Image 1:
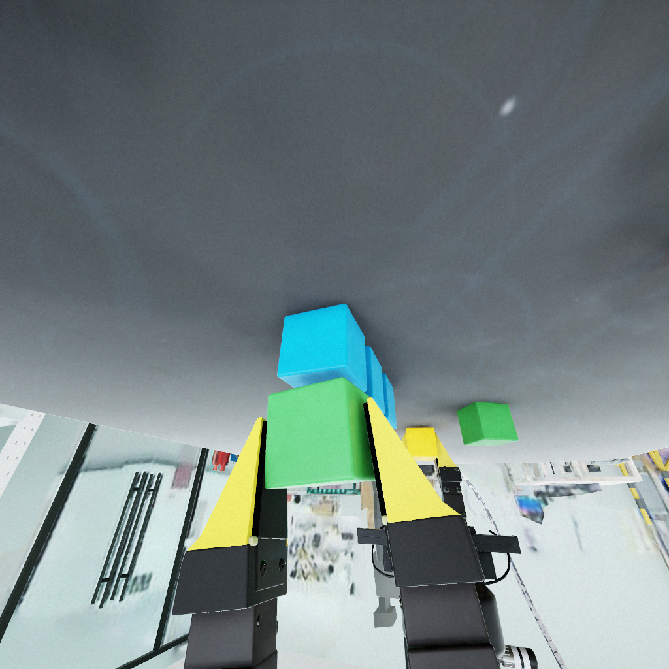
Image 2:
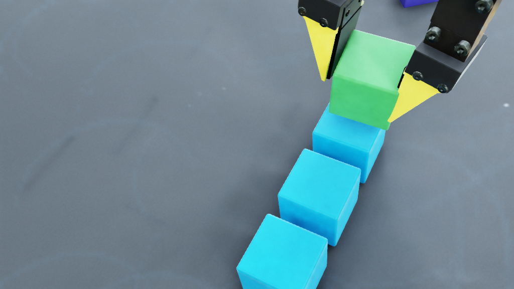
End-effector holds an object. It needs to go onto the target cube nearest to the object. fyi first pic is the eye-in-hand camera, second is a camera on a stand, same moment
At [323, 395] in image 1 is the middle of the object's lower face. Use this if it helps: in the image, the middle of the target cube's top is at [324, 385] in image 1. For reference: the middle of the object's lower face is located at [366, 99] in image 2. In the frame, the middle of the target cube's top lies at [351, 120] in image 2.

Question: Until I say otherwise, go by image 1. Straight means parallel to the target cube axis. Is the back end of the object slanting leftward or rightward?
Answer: It slants rightward.
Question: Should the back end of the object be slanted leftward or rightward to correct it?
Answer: It should be slanted leftward.
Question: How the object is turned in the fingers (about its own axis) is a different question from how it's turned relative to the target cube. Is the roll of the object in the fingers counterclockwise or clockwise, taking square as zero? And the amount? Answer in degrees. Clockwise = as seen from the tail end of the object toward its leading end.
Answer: 12° counterclockwise
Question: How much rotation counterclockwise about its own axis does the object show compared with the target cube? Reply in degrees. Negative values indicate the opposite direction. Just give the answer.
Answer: +4
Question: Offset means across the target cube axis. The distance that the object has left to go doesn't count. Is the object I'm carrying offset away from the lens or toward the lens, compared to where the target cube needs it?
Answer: It's offset toward the lens.
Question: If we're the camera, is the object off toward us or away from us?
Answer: toward us
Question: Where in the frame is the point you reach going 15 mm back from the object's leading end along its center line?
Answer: [325, 437]
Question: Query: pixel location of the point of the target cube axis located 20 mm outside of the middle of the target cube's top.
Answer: [322, 433]
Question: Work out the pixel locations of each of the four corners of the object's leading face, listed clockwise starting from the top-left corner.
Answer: [266, 393], [343, 375], [372, 397], [308, 410]
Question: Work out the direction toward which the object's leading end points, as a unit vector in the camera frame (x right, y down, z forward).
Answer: [-0.08, -0.87, 0.49]
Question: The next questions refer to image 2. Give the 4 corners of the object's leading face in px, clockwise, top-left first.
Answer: [346, 68], [403, 85], [387, 131], [327, 113]
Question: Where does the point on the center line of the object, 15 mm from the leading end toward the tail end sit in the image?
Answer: [370, 80]
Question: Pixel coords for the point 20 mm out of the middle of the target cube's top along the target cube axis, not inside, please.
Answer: [353, 94]
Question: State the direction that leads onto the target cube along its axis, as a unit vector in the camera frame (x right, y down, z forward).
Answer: [0.10, 0.58, 0.81]
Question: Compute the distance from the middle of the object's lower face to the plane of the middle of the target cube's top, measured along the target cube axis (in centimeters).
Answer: 0.8
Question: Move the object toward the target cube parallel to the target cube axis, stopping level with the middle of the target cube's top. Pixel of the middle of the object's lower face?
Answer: [365, 109]
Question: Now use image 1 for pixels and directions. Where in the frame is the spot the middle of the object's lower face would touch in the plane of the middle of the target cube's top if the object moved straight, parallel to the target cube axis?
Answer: [324, 375]
